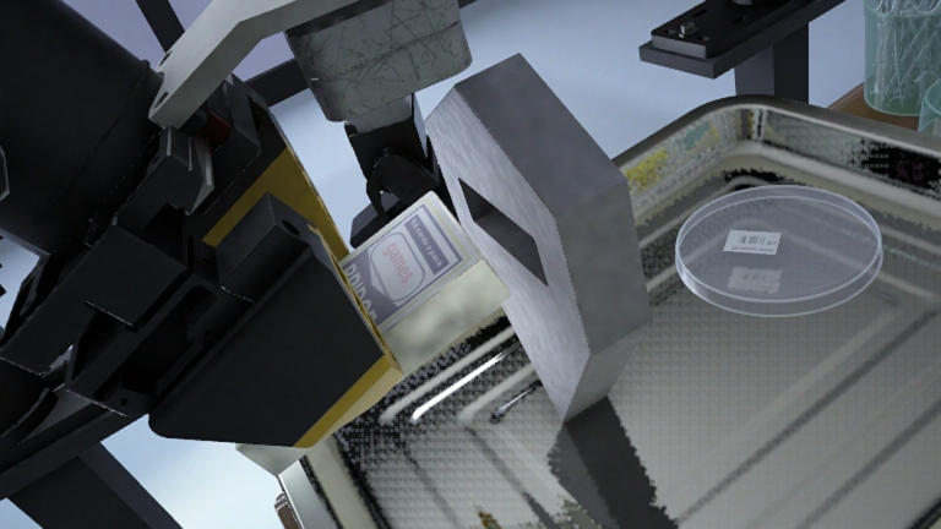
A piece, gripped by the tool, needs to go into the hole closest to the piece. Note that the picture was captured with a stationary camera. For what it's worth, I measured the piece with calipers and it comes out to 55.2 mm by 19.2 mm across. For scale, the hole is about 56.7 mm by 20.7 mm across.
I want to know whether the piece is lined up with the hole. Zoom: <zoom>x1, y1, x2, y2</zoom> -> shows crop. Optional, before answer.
<zoom>280, 0, 610, 330</zoom>
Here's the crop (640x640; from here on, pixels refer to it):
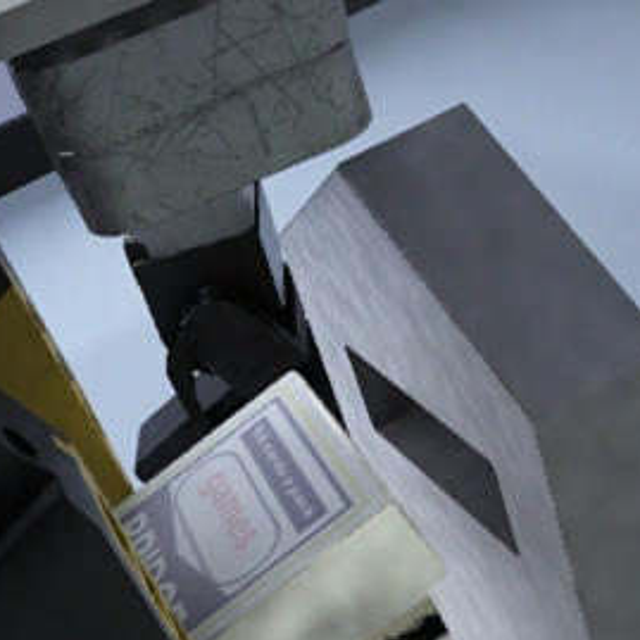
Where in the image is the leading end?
x=367, y=462
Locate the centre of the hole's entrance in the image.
x=426, y=443
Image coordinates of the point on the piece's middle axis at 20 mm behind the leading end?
x=278, y=531
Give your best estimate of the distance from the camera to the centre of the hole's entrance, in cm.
24.2 cm
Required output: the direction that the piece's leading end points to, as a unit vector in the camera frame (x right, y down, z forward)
[0.79, -0.61, -0.03]
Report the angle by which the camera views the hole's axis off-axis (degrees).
74
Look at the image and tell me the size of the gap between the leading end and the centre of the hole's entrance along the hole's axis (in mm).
11
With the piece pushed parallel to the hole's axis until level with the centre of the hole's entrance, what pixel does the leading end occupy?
x=422, y=432
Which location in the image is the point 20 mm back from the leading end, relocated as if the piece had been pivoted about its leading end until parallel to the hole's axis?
x=269, y=515
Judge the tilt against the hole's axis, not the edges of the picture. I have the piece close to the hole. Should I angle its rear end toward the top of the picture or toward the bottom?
Top
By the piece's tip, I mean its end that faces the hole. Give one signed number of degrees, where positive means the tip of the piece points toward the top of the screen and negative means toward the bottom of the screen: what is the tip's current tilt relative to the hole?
9
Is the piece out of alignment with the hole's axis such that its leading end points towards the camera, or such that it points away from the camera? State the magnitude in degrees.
14° towards
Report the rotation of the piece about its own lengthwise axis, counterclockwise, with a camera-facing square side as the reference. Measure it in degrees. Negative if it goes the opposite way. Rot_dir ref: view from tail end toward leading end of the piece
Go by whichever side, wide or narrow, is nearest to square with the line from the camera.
-33
